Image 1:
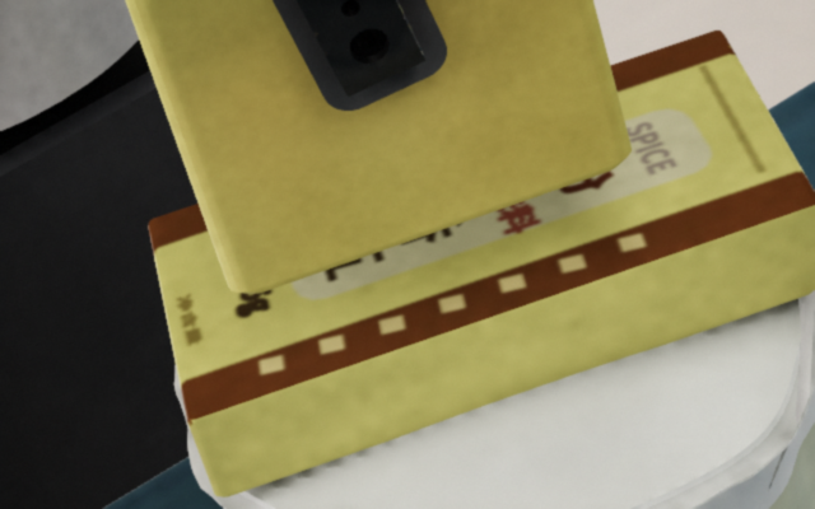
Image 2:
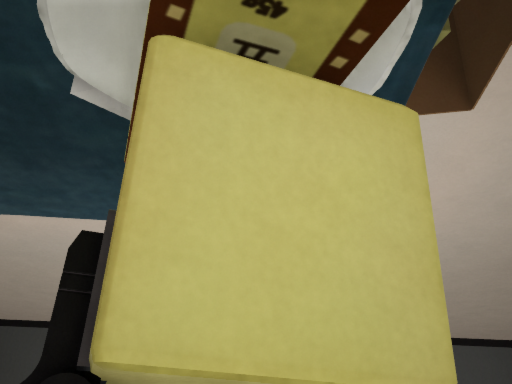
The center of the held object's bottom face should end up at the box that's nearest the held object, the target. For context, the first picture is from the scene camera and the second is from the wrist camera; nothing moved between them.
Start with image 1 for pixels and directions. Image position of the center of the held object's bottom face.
(394, 126)
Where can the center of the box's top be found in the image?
(467, 213)
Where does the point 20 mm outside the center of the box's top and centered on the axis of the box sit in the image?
(442, 131)
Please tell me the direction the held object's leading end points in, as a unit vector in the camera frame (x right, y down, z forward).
[0.25, 0.74, 0.63]
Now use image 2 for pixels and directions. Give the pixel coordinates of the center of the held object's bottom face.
(251, 143)
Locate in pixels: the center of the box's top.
(227, 101)
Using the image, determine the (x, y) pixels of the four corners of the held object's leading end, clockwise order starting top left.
(156, 27), (419, 103), (304, 207), (128, 172)
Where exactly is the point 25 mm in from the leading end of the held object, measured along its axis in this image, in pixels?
(246, 216)
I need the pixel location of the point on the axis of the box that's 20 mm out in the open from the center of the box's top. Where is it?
(222, 152)
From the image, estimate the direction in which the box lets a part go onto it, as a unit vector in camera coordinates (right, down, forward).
[0.05, -0.89, 0.44]
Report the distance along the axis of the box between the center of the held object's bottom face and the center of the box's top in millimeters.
19.3 mm
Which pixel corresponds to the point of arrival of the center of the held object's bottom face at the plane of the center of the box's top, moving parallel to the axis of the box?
(254, 93)
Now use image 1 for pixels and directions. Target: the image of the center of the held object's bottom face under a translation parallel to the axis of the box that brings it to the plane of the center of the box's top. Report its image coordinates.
(419, 205)
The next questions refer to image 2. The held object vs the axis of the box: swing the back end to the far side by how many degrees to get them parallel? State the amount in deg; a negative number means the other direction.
0
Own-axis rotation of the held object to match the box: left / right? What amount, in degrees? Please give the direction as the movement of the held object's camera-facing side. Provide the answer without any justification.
1 degree right
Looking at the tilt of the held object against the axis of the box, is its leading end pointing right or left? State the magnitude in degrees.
0 degrees
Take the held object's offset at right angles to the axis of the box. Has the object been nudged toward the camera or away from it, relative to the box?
Toward it
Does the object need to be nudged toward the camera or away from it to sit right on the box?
Away from it
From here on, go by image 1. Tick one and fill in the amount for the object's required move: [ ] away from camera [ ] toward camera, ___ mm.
Toward camera, 6.8 mm
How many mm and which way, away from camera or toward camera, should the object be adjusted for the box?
6.8 mm toward the camera.
